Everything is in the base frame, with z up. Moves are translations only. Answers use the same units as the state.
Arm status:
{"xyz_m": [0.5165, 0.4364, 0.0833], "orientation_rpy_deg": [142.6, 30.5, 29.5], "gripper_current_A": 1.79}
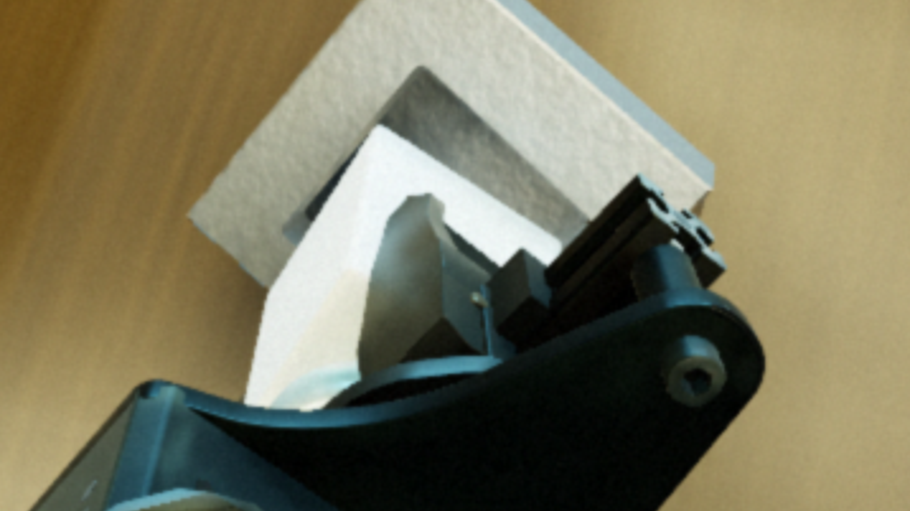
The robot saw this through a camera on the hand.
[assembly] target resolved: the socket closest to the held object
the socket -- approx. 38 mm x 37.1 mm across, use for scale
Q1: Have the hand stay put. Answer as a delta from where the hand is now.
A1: [0.0000, 0.0000, 0.0000]
